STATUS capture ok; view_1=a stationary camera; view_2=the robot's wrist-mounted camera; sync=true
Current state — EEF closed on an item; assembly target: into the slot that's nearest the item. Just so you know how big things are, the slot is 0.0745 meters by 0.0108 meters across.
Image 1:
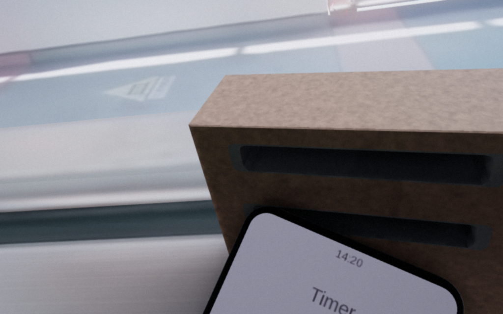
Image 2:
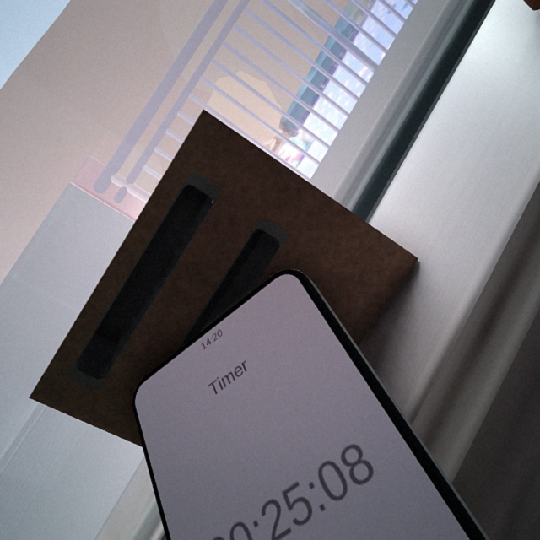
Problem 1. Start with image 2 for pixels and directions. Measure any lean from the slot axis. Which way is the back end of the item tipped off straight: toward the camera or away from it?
The back end is tipped away from the camera.
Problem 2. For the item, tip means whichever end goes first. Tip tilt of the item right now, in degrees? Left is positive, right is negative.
+12°
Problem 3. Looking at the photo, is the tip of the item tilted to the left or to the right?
To the left.
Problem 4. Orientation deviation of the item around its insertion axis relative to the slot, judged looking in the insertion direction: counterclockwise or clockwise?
clockwise
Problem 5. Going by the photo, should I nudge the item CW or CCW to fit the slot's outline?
Nudge it 14° CCW.
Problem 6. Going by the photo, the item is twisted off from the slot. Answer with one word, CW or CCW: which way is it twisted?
CW
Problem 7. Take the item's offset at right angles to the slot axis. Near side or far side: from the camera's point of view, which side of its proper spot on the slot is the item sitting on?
Near side
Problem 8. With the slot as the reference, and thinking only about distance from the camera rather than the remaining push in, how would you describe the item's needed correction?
Further from the camera
